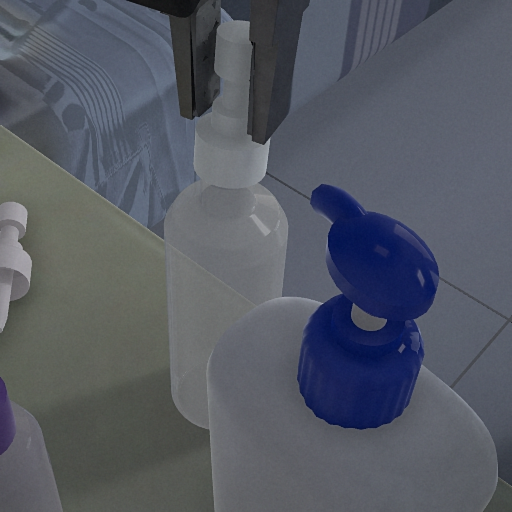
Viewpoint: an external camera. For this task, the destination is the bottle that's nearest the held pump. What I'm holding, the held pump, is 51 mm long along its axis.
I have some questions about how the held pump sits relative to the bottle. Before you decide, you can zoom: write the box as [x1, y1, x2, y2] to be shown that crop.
[80, 10, 350, 280]
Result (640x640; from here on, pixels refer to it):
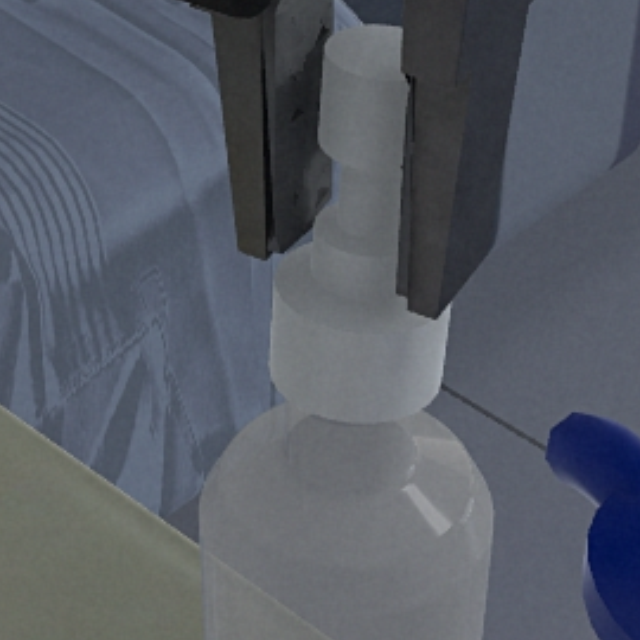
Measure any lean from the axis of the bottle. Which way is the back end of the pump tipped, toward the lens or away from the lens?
Away from the lens
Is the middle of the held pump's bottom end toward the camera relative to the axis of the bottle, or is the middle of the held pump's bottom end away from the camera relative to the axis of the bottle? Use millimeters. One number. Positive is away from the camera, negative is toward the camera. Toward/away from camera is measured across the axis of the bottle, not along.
0
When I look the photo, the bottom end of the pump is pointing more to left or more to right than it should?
left
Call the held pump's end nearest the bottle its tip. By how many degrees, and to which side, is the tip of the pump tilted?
4° to the left
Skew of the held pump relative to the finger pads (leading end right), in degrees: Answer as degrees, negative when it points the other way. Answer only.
-1
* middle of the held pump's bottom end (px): x=355, y=374
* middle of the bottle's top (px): x=348, y=450
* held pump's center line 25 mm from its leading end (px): x=373, y=222
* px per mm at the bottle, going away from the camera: 4.6
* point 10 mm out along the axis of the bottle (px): x=350, y=400
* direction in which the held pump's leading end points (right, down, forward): [-0.12, 0.77, 0.63]
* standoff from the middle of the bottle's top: 15 mm
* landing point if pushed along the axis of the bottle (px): x=352, y=448
